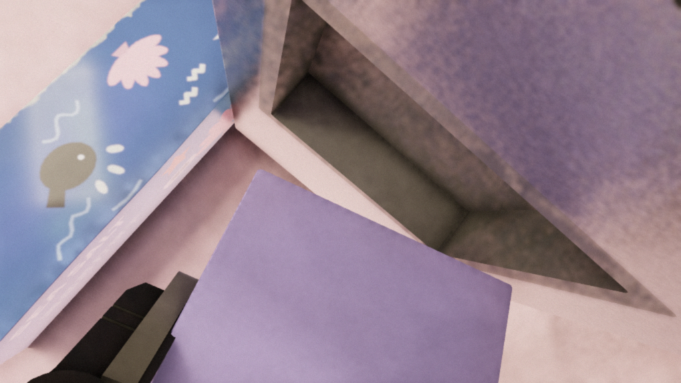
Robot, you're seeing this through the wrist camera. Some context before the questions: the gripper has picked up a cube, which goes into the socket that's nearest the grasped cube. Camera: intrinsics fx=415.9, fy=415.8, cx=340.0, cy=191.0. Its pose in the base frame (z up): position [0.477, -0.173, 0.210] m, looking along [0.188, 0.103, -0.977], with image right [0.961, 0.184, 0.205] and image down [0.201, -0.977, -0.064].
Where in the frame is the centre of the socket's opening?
(394, 176)

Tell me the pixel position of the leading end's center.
(343, 257)

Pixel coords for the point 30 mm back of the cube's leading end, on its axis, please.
(310, 356)

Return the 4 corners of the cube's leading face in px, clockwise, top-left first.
(259, 164), (514, 284), (390, 309), (228, 239)

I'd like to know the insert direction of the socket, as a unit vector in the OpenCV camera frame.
[0.61, -0.77, 0.18]

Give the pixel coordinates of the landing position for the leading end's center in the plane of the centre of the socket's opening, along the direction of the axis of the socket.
(385, 203)

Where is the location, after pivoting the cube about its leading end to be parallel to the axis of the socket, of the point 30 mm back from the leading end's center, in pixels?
(281, 338)

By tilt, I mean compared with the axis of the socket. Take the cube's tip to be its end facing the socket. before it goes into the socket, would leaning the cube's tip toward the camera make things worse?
no

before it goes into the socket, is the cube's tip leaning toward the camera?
no

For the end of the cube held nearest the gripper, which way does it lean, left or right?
right

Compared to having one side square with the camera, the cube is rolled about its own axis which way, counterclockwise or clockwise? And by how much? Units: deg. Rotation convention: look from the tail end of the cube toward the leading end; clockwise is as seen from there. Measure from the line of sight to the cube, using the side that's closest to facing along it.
clockwise, 15°

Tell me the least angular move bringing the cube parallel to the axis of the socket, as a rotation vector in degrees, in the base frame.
[16, -9, -14]

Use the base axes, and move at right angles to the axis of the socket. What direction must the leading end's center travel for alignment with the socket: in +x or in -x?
-x

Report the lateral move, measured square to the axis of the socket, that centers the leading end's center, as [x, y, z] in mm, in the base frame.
[-8.0, 4.2, 29.6]

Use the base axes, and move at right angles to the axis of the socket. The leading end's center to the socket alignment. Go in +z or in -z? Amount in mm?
+z, 29.6 mm

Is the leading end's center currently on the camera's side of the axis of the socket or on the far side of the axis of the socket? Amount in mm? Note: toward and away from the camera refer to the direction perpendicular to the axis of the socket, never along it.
far side, 30.9 mm

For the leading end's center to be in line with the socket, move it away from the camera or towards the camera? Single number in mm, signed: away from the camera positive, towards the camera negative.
-30.9

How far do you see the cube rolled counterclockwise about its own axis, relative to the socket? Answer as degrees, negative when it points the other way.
1
